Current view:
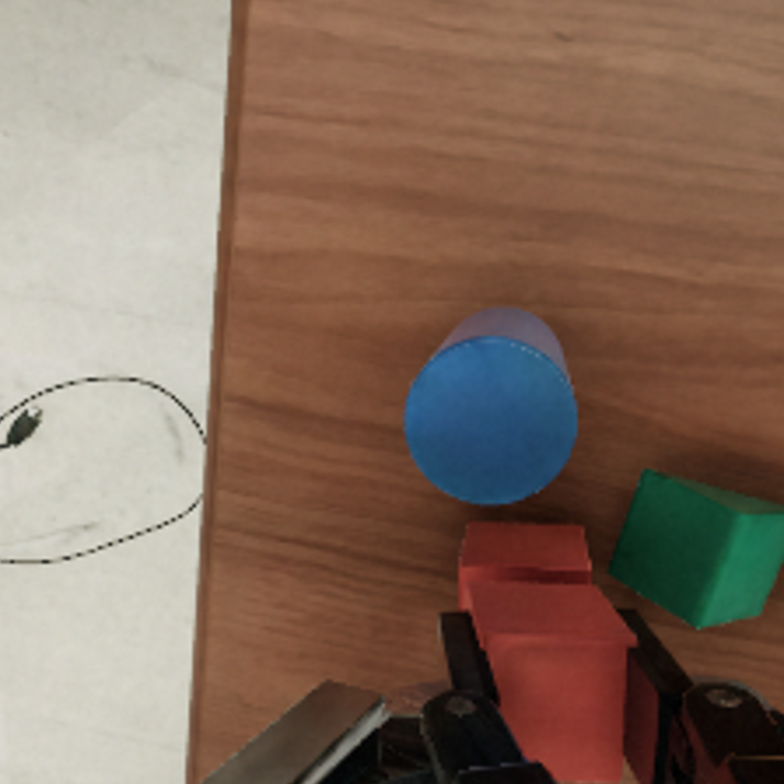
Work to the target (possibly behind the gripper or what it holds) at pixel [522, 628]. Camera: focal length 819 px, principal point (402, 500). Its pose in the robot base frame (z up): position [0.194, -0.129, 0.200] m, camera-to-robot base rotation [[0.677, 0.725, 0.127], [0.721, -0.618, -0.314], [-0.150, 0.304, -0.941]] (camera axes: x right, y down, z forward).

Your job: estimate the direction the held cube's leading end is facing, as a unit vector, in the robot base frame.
[-0.06, -0.19, -0.98]
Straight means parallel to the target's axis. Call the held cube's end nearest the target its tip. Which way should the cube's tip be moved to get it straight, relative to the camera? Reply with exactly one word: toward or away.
toward
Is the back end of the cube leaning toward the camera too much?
Yes
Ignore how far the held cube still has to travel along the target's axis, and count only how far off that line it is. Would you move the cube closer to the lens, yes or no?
Yes
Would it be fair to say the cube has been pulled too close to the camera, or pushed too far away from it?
pushed
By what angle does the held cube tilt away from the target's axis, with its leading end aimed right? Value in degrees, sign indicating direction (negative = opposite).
-10
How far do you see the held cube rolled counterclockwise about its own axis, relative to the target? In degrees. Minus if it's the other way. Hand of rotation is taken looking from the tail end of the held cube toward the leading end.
-4
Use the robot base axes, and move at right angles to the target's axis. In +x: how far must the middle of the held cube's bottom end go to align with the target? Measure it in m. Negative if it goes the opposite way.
-0.0015
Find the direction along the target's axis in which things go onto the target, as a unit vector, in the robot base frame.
[0.00, 0.00, -1.00]
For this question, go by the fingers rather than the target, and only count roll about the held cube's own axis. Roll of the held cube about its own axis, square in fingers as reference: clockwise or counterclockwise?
Clockwise
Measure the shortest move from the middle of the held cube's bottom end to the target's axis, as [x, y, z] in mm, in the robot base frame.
[-1.5, 0.4, 0.0]
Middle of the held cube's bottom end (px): (525, 646)
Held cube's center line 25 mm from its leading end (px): (548, 698)
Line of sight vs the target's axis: 26 degrees
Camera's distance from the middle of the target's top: 18.9 cm
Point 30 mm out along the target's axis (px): (520, 698)
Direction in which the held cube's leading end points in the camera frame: [-0.03, -0.23, 0.97]
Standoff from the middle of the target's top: 0.0059 m
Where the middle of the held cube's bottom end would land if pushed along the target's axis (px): (525, 633)
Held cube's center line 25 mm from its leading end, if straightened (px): (524, 708)
